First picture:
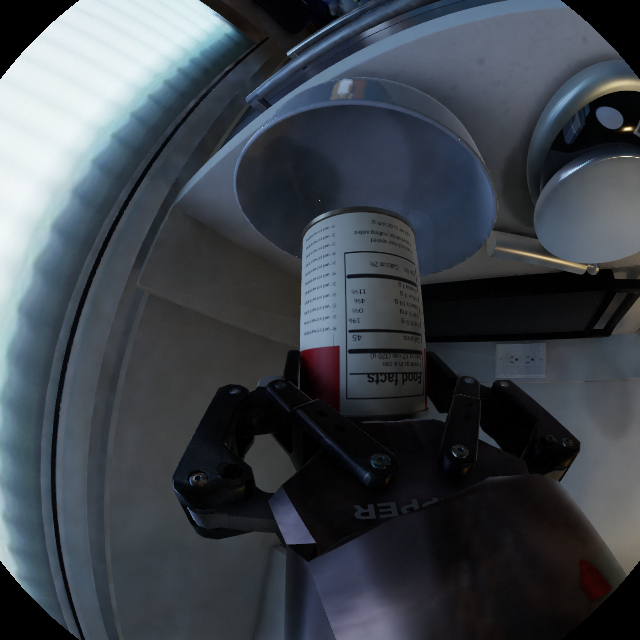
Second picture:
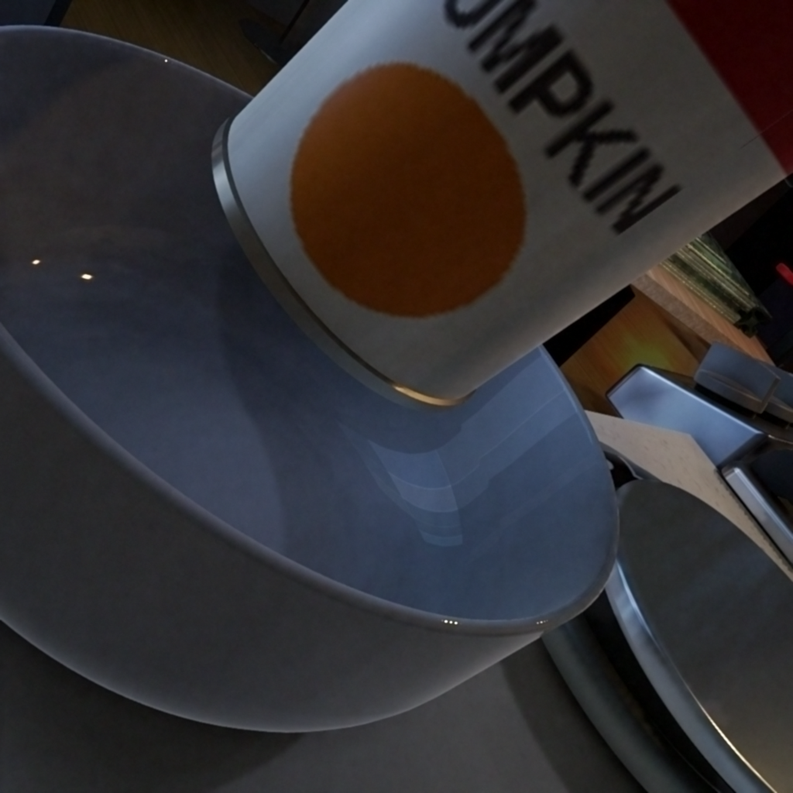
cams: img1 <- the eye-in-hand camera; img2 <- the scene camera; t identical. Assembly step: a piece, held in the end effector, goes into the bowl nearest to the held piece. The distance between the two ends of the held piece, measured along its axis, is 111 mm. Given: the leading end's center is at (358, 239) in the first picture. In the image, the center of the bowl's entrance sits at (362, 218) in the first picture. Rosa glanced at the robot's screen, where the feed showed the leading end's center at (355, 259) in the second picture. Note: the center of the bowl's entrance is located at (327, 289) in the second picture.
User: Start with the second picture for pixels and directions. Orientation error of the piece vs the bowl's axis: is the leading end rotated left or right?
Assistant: left
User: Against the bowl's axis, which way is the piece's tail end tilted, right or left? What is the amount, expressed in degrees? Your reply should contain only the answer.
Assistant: right, 10.4°
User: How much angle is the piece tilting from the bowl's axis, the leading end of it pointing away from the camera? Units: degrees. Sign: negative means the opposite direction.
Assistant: +2.5
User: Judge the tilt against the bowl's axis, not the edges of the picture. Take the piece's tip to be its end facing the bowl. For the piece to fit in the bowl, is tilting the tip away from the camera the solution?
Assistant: No
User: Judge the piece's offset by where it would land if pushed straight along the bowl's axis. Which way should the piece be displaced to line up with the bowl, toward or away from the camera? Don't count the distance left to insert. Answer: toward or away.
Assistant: away
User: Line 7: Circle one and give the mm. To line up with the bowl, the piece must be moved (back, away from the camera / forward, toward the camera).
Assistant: Back, away from the camera, 7.4 mm
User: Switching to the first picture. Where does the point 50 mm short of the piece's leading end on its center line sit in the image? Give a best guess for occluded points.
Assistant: (361, 311)
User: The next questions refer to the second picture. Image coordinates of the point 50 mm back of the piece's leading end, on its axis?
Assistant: (544, 101)
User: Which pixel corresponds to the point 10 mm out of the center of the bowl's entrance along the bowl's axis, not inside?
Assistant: (353, 256)
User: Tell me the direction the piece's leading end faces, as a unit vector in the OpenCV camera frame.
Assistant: [-0.73, 0.52, 0.45]
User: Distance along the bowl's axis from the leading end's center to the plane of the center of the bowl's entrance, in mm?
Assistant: 12.7 mm
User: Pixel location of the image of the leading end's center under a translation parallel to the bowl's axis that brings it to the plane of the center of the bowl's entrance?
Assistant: (321, 302)
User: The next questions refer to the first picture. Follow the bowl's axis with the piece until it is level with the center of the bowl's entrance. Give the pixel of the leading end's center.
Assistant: (360, 225)
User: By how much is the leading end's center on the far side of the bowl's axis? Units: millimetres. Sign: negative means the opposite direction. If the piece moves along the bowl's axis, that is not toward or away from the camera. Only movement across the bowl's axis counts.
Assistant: +7.5
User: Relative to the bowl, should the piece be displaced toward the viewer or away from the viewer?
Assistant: Toward the viewer
